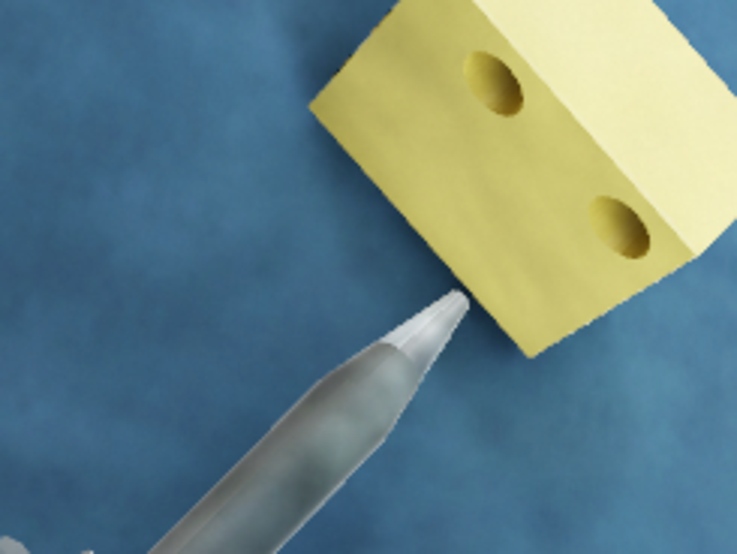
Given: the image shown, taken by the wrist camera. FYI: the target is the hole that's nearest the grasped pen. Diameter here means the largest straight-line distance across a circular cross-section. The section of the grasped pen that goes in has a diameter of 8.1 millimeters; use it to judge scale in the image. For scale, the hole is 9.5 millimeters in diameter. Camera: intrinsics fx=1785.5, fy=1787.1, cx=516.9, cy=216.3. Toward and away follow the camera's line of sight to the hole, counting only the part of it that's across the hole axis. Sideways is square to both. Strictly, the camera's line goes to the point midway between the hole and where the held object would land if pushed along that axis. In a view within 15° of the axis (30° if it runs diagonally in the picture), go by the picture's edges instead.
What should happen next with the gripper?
Swing the grasped pen's tail end 5.9 deg to the far side, pivoting on its leading end. Shift the grasped pen 7.0 mm toward the bottom of the picture and 2.4 mm to the near side. Then guide it straight in.

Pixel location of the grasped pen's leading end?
[459, 300]

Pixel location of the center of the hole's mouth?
[618, 227]

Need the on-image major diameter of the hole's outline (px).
77

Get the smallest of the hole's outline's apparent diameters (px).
44

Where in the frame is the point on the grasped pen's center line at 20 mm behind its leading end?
[356, 405]

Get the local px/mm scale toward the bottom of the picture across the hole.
8.1

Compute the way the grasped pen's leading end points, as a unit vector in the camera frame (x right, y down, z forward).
[0.55, -0.55, 0.63]

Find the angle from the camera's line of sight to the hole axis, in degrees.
54.9

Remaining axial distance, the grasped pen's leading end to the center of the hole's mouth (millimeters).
22.2 mm

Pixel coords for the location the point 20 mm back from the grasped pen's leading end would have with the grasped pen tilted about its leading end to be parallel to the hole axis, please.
[346, 407]

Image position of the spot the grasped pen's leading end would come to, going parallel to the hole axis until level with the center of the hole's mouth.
[571, 194]
